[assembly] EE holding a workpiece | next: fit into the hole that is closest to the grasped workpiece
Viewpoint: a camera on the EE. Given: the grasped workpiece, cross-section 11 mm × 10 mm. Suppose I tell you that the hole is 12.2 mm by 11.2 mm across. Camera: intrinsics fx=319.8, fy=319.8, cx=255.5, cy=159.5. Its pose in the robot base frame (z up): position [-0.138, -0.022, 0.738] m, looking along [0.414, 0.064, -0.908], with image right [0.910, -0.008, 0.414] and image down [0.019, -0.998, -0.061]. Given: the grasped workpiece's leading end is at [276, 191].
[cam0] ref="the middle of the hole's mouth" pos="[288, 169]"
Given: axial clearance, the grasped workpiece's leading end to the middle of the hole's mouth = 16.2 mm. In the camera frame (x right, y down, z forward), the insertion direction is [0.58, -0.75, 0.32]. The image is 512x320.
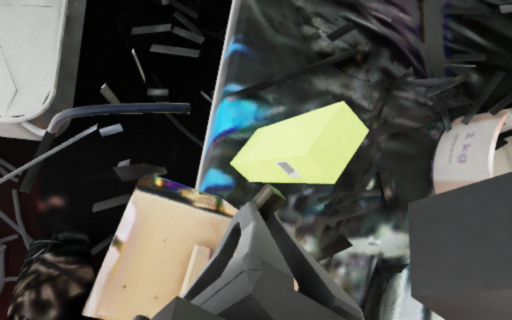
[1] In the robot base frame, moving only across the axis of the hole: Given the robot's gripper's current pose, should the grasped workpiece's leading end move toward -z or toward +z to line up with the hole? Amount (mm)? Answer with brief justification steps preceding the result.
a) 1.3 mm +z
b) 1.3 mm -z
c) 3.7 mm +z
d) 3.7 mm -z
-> Move to the right ≈ -1.8 mm, along [0.70, -0.60, 0.39]
Move further from the camera ≈ 3.3 mm, along [0.30, -0.25, -0.92]
z: -1.8 × 0.39 + 3.3 × -0.92 = -3.7 mm
=> d
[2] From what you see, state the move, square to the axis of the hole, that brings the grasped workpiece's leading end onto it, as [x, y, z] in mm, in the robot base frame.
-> [-0.3, 0.2, -3.7]
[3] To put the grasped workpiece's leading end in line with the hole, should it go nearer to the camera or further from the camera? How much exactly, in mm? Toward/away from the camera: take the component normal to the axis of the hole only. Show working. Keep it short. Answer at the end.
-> Leading end at [276, 191], hole at [288, 169]
Gap along the axis ≈ 16.2 mm
Pushed straight in, it lands at [291, 169]
Its miss has a component of 2.0 px nearer to the camera
Scale that way ≈ 0.6 px/mm
Offset = 2.0 / 0.6 = 3.3 mm
=> Further, 3.3 mm
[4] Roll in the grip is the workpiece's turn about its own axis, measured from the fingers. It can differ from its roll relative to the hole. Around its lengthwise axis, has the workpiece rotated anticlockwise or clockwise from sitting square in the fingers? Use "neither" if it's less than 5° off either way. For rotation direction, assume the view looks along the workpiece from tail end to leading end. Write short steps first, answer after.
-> Across its leading end, its midline runs from [269, 187] to [282, 194]
Square in the fingers, that would run from [268, 186] to [283, 196]
So it's rolled about 14° clockwise
=> Clockwise
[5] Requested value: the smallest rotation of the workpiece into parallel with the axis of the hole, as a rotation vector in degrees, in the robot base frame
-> [-20, 17, -7]
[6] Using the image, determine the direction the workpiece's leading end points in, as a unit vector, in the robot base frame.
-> [0.49, 0.75, 0.45]
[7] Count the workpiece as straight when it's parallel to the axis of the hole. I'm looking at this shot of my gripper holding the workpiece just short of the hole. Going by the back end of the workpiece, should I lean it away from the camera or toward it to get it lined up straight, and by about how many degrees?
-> Toward the camera, 27°
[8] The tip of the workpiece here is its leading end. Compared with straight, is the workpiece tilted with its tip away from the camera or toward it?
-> It's tilted with its tip toward the camera.
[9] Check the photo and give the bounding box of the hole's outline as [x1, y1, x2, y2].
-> [276, 161, 300, 175]
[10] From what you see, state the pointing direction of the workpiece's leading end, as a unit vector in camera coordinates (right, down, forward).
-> [0.62, -0.77, -0.16]
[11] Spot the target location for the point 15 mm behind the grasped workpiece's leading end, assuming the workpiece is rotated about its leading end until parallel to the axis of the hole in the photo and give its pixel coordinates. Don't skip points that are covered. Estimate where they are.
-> [260, 212]
